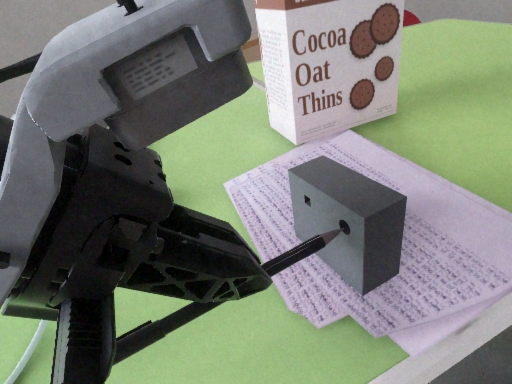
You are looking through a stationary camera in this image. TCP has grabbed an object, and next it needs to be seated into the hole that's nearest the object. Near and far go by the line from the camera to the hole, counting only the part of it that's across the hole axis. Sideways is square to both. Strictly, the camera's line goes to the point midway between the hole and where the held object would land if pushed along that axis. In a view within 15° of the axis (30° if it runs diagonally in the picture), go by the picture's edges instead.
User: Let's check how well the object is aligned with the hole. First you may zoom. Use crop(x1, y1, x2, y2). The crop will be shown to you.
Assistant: crop(280, 200, 380, 300)
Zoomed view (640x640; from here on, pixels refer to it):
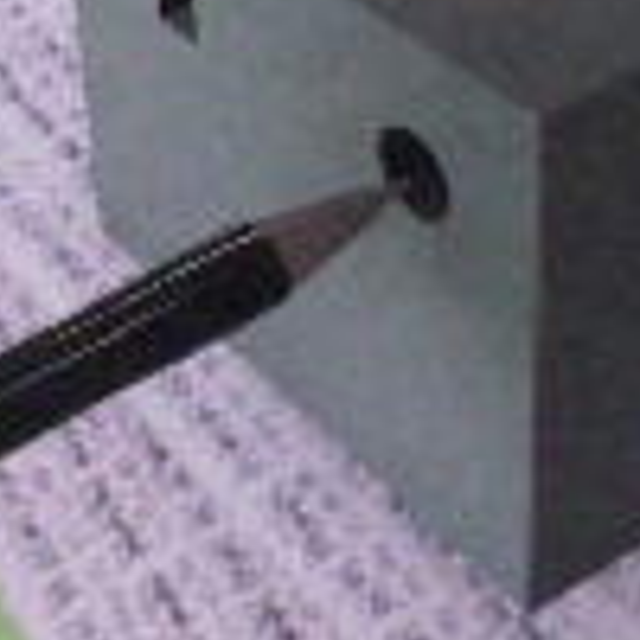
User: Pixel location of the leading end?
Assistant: (408, 182)
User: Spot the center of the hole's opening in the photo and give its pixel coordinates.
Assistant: (413, 174)
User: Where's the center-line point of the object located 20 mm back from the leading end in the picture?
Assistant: (225, 282)
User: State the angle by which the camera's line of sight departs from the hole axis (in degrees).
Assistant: 59°
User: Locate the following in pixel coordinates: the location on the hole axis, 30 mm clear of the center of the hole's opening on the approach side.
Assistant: (136, 317)
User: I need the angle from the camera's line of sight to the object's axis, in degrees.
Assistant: 62°
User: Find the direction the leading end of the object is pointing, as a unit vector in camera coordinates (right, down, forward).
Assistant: [0.87, -0.40, 0.29]
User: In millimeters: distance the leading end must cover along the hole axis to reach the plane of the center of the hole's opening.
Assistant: 0.7 mm
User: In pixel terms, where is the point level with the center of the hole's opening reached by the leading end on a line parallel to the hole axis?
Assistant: (415, 178)
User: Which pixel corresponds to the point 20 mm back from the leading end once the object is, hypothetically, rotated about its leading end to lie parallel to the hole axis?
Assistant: (226, 275)
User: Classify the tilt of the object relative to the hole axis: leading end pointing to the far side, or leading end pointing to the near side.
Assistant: near side
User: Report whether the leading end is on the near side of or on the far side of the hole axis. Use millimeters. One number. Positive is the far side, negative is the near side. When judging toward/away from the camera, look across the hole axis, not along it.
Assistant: 0.2
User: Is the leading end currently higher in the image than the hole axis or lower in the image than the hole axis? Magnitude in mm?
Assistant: lower, 0.4 mm
